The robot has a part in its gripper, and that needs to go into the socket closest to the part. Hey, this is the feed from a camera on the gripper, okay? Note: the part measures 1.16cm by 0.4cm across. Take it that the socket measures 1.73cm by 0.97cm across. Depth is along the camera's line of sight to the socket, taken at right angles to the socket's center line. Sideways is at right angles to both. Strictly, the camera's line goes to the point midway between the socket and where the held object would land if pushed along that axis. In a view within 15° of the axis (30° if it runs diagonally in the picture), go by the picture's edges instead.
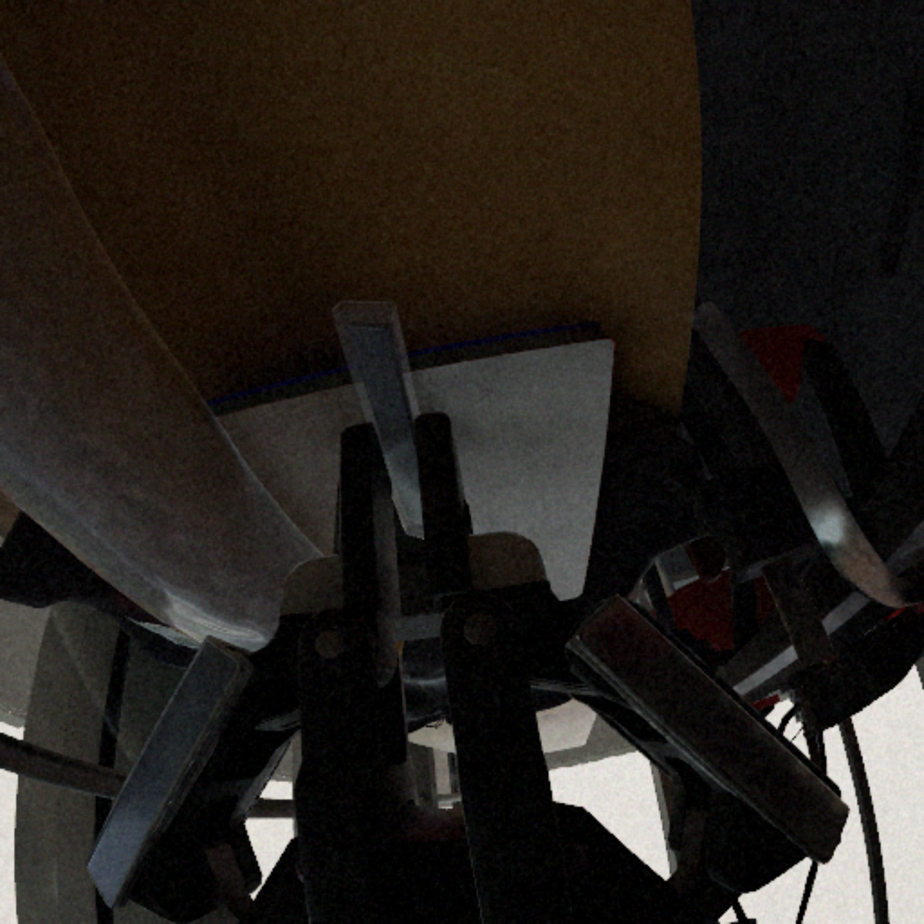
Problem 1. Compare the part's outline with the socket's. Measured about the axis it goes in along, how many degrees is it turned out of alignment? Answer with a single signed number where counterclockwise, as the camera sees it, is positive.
-25 degrees
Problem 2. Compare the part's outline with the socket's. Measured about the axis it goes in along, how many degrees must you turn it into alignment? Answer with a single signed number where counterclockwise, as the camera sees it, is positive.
+25 degrees
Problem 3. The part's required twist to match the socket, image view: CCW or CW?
CCW
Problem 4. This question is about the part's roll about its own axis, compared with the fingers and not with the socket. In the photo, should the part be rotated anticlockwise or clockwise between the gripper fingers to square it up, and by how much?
It should be rotated 26° anticlockwise between the fingers.
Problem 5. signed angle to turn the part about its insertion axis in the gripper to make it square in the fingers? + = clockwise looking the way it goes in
-26°
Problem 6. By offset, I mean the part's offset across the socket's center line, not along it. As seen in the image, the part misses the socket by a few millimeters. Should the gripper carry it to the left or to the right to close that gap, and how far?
To the left, 6.0 mm
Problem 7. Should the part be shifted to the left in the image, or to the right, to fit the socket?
It should be shifted to the left.
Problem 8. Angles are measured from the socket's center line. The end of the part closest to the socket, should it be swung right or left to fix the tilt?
It should be swung right.
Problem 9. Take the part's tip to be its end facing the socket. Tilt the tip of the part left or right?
Right
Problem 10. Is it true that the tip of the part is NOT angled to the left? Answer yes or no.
no
